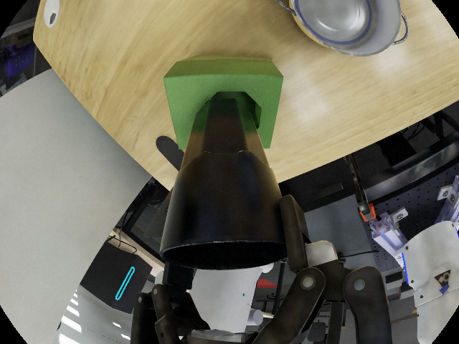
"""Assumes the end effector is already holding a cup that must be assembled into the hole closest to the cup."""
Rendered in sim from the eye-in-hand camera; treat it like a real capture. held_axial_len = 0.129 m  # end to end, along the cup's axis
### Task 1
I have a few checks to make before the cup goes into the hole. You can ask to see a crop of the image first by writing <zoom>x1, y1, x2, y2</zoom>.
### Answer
<zoom>80, 50, 350, 320</zoom>
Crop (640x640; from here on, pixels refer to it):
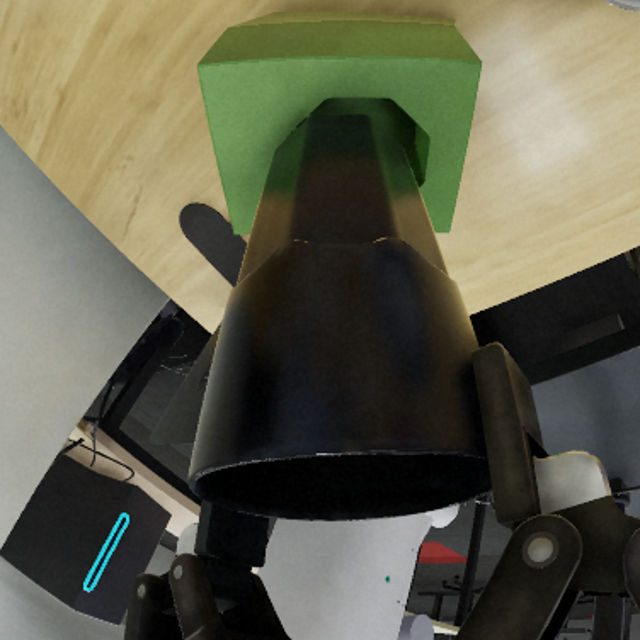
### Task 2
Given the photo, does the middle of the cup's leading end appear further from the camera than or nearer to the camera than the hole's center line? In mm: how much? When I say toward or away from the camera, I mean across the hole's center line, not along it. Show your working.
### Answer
Leading end at (339,167), hole at (358,160)
Gap along the axis ≈ 4.5 mm
Pushed straight in, it lands at (339,162)
Its miss has a component of 1.7 px further from the camera
Scale that way ≈ 1.94 px/mm
Offset = 1.7 / 1.94 = 0.9 mm
Final answer: further, 0.9 mm
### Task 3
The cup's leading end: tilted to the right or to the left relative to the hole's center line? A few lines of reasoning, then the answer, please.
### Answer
Leading end at (339,167)
50 mm back along its center line: (342,254)
If it were straight, that would be at (337,252)
The difference has a component of 5.1 px to the right
At about 3.01 px/mm, that's 5.1 / 3.01 = 1.7 mm
Its back end leans asin(1.7 / 50) = 2° that way, so its leading end points to the left
Final answer: left
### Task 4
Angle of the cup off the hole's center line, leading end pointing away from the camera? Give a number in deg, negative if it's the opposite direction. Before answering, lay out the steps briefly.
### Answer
Leading end at (339,167)
50 mm back along its center line: (342,254)
If it were straight, that would be at (337,252)
The difference has a component of 1.3 px further from the camera
At about 2.1 px/mm, that's 1.3 / 2.1 = 0.6 mm
Its back end leans asin(0.6 / 50) = 1° that way, so its leading end points nearer to the camera
Final answer: -1
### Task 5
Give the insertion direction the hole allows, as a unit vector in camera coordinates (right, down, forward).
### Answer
[-0.01, -0.77, 0.64]
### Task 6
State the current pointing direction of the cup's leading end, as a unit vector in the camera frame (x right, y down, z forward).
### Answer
[-0.05, -0.78, 0.63]
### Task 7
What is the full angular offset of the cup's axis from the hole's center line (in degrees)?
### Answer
2°
